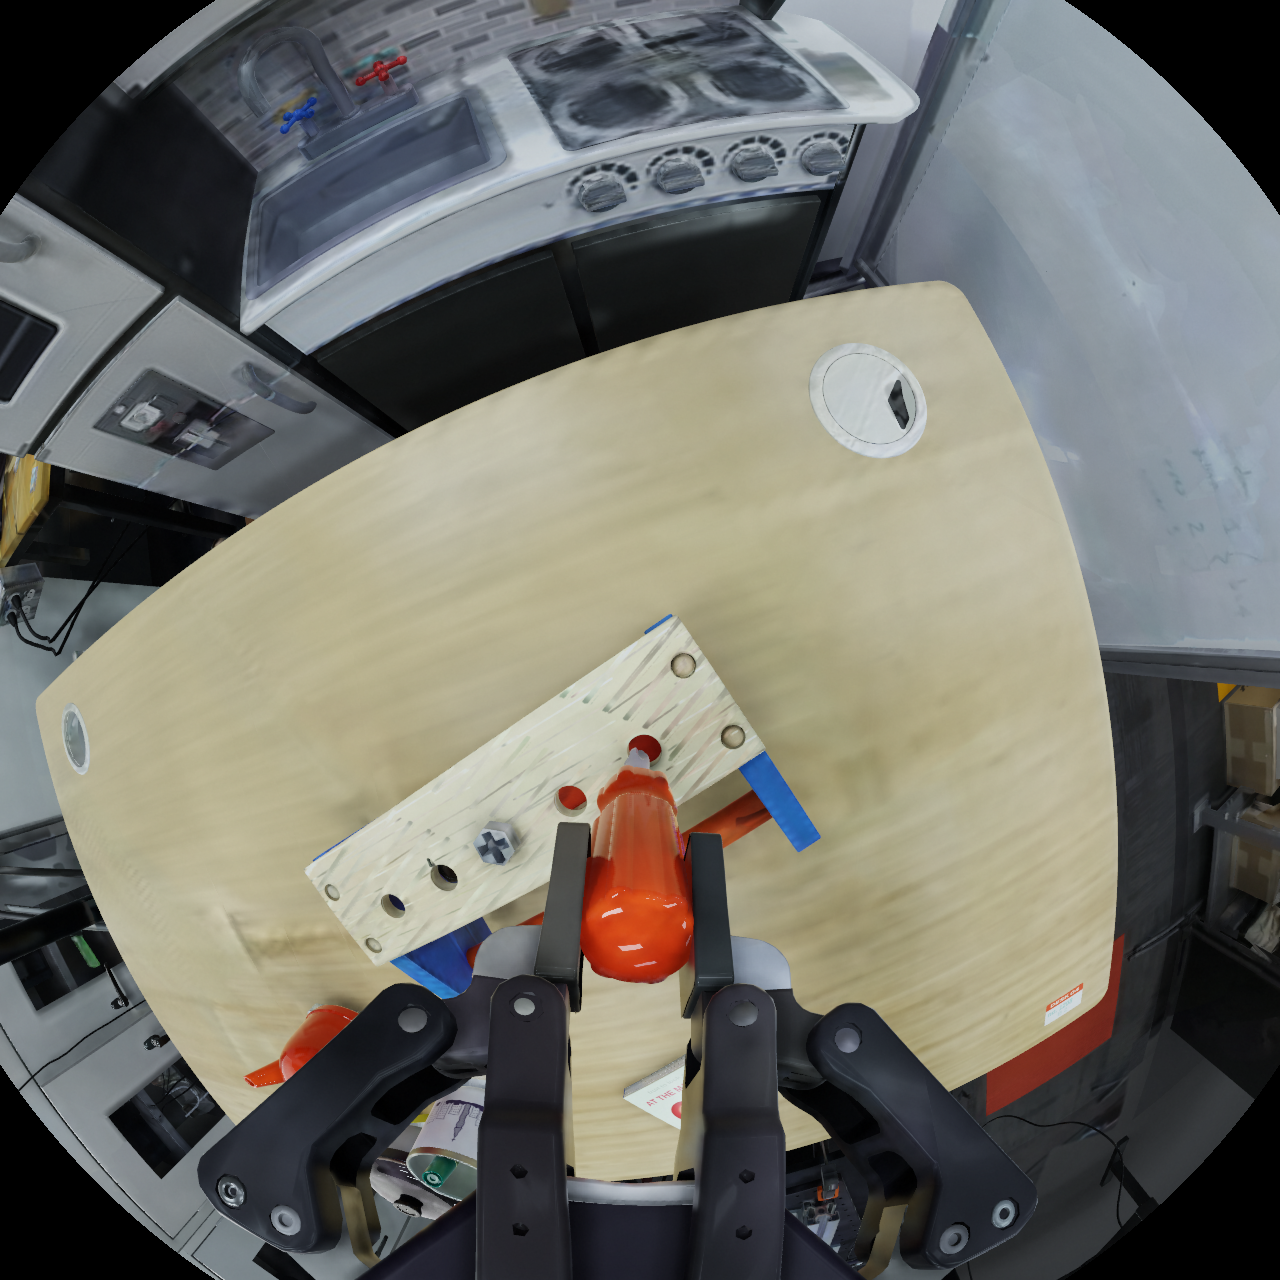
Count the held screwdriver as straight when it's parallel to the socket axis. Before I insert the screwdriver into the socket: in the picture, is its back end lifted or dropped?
Dropped
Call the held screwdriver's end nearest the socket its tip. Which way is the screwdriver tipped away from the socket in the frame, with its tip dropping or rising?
rising
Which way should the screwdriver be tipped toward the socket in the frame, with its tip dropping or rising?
dropping
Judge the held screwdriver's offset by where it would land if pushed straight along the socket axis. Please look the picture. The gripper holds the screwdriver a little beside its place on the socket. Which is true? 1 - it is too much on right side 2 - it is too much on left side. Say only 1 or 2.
2
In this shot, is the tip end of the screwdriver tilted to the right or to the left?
It's tilted to the left.
